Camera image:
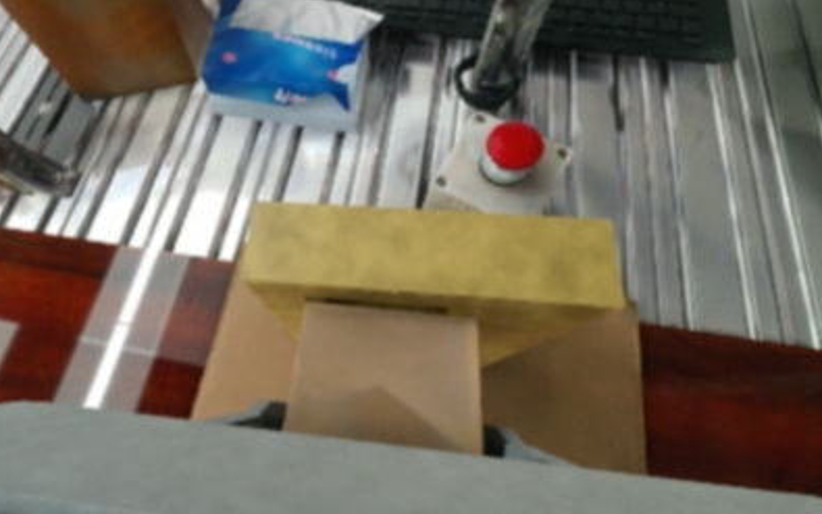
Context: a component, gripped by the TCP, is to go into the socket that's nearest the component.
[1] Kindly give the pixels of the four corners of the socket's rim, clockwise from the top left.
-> (303, 296), (480, 309), (446, 341), (322, 330)

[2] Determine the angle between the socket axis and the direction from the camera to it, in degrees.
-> 77°

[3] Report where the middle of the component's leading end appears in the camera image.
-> (386, 336)

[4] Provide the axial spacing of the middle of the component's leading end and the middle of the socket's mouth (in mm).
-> 7 mm

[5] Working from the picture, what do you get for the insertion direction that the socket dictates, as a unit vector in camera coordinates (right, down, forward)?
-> [0.10, -0.93, 0.35]

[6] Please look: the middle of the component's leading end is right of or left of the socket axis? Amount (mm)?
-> 0 mm

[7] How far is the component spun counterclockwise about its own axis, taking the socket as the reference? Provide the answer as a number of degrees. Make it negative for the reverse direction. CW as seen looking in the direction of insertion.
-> 0

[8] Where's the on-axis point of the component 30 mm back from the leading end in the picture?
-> (380, 414)

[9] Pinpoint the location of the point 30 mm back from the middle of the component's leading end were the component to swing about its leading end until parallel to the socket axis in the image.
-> (381, 415)

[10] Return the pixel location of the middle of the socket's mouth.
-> (386, 322)

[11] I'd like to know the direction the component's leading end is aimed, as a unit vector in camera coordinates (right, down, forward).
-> [0.13, -0.87, 0.47]

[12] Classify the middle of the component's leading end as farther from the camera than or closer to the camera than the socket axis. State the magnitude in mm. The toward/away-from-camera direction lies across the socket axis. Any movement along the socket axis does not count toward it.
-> Can't tell exactly from this view: somewhere between 9 mm closer and 8 mm farther. A closer look or another angle would help.

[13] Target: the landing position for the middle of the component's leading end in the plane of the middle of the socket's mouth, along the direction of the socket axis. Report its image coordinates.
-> (387, 319)

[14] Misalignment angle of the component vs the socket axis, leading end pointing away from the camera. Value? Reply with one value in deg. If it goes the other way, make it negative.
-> 8

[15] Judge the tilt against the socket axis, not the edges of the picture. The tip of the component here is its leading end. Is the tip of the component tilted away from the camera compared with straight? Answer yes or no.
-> yes

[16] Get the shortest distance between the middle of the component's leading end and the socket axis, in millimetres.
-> 6 mm
